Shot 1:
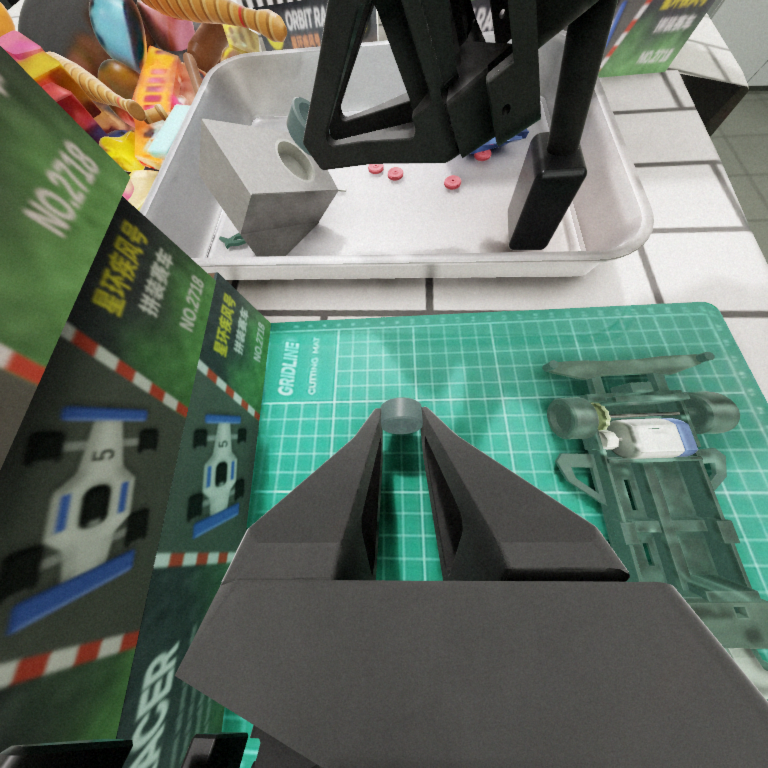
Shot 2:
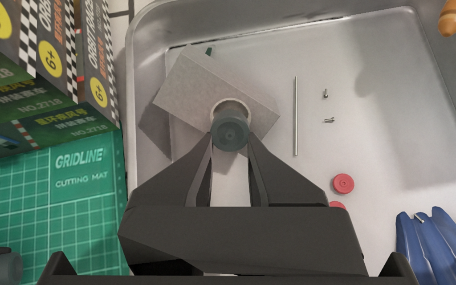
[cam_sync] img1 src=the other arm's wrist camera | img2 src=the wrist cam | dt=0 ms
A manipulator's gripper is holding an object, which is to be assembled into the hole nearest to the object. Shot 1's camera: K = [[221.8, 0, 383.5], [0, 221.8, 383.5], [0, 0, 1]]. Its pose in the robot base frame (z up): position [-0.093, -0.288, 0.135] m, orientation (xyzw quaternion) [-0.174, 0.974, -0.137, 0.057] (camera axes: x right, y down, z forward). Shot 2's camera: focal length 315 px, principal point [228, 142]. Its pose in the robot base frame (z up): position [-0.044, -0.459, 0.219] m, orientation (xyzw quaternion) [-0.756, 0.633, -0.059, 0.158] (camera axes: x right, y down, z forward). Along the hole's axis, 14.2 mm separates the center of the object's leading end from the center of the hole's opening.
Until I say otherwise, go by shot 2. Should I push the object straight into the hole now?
Yes. It's lined up and straight, so slide it straight in.
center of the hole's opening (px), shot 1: [296, 161]
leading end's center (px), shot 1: [305, 138]
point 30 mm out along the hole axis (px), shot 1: [317, 109]
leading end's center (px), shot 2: [230, 127]
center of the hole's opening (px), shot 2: [230, 117]
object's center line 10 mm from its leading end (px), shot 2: [229, 134]
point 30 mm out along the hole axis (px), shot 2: [229, 139]
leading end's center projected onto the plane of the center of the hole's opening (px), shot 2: [230, 117]
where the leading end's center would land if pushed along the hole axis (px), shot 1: [296, 161]
